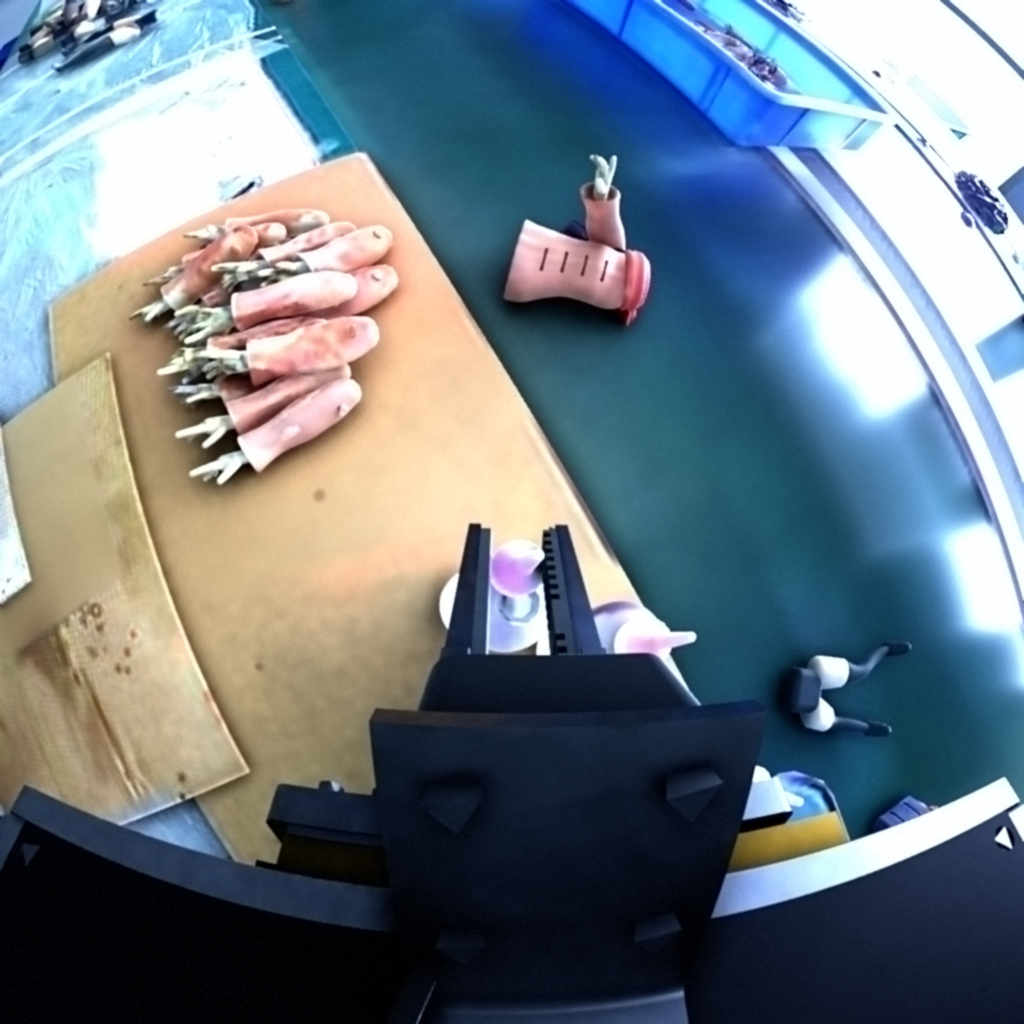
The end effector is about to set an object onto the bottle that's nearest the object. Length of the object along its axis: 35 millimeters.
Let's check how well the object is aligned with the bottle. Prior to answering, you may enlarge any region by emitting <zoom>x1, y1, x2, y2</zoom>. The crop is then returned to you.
<zoom>400, 480, 580, 660</zoom>
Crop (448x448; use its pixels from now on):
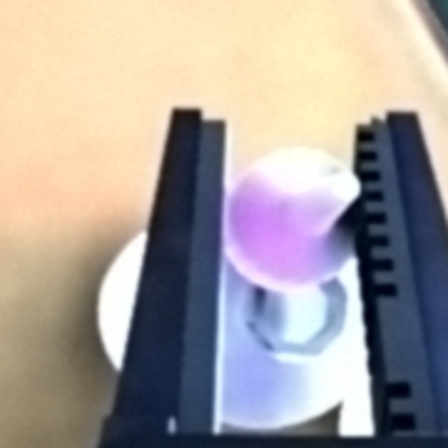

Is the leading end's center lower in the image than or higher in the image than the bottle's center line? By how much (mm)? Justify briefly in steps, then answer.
Leading end at [284, 226], bottle at [300, 306]
Gap along the axis ≈ 0.2 mm
Pushed straight on, it lands at [284, 226]
Its miss has a component of 79.6 px up in the image
Scale that way ≈ 7.96 px/mm
Offset = 79.6 / 7.96 = 10.0 mm
=> higher, 10.0 mm
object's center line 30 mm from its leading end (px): [331, 192]
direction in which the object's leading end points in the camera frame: [-0.16, 0.23, 0.96]
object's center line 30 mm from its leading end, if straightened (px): [335, 196]
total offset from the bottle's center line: 10.2 mm
